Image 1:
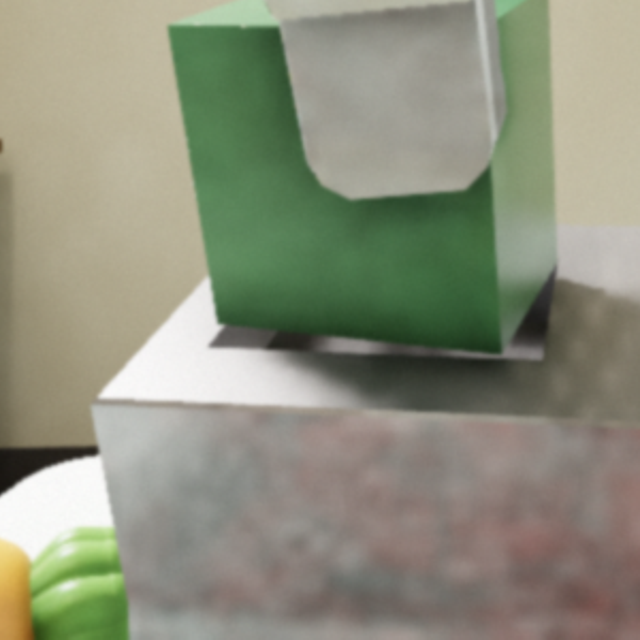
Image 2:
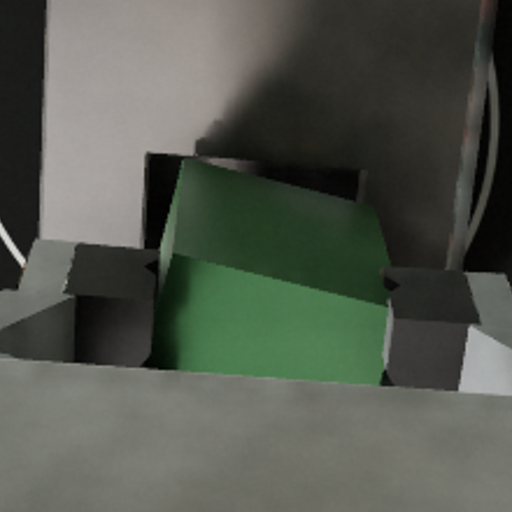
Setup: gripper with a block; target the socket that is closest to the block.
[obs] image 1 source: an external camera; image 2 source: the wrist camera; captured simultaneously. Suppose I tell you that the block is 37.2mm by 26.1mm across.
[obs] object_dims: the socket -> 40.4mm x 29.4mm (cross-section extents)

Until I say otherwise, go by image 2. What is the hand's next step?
Twist the block 10 deg counterclockwise, as seen from its tail end. Then slide it straight in.
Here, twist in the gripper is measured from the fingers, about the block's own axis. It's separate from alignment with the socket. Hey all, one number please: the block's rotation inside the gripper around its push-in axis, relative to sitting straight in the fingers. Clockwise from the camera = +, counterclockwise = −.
10°
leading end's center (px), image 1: [394, 291]
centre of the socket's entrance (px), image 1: [396, 299]
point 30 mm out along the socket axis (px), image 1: [382, 74]
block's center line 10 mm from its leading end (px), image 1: [387, 220]
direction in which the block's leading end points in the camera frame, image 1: [0.05, 0.93, 0.37]
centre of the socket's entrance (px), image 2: [244, 304]
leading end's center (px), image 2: [243, 308]
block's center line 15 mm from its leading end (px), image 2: [244, 352]
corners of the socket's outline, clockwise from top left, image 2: [145, 151], [367, 170], [336, 445], [129, 430]
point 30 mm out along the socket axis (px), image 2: [241, 391]
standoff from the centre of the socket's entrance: 1.1 mm
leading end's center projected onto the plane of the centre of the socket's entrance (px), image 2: [243, 305]
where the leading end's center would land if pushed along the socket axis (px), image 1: [395, 299]
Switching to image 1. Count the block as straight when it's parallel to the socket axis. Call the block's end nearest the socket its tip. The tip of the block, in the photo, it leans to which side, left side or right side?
right
